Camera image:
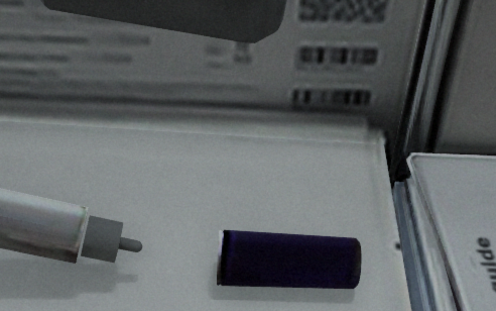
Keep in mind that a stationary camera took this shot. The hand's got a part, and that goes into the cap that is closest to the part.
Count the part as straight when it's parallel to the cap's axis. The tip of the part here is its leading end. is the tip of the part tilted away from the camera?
yes
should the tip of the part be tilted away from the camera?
no
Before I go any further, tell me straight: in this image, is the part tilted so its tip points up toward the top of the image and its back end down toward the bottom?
No
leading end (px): (142, 247)
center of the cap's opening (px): (218, 257)
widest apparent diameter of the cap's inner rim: 46 px
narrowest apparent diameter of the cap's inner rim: 2 px
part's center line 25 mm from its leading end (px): (28, 223)
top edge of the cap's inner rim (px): (219, 234)
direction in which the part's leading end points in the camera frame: [0.94, 0.21, 0.26]
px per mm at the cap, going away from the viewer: 0.1
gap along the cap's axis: 17 mm
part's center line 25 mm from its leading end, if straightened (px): (29, 242)
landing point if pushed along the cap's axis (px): (218, 251)
